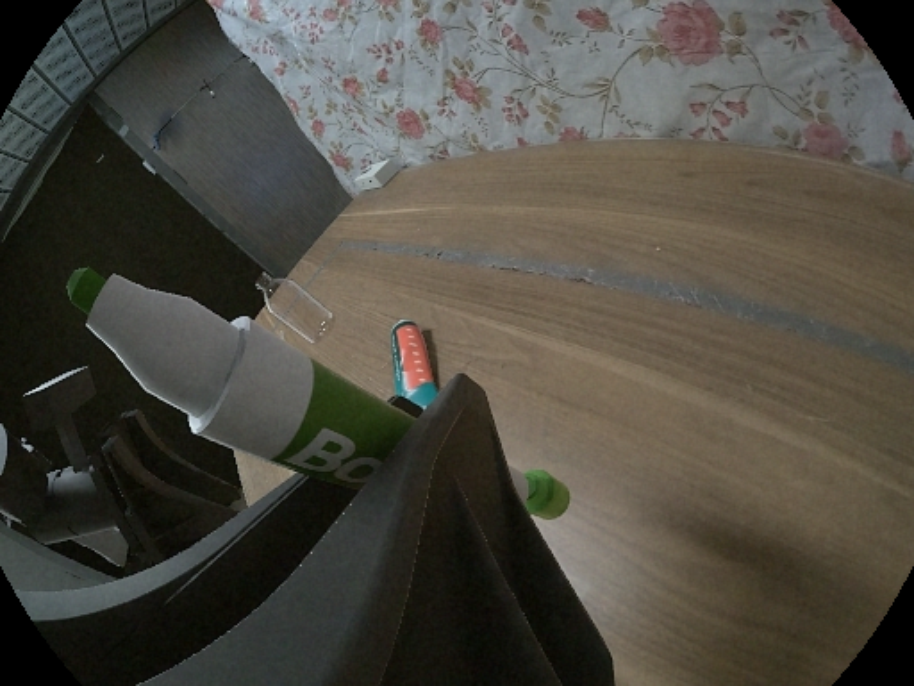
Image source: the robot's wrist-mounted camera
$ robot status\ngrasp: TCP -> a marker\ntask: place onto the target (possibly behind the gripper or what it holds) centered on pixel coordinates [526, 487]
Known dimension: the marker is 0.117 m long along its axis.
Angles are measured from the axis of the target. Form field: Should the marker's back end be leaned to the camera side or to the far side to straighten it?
The back end should be leaned 3° to the far side.

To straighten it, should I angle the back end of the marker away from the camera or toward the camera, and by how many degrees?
Away from the camera, 3 degrees

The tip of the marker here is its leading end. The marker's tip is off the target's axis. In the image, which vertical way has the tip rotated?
Up

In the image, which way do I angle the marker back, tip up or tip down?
Tip down

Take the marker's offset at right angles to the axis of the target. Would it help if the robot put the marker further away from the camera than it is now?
No

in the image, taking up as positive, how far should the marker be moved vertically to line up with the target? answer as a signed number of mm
+4.9 mm
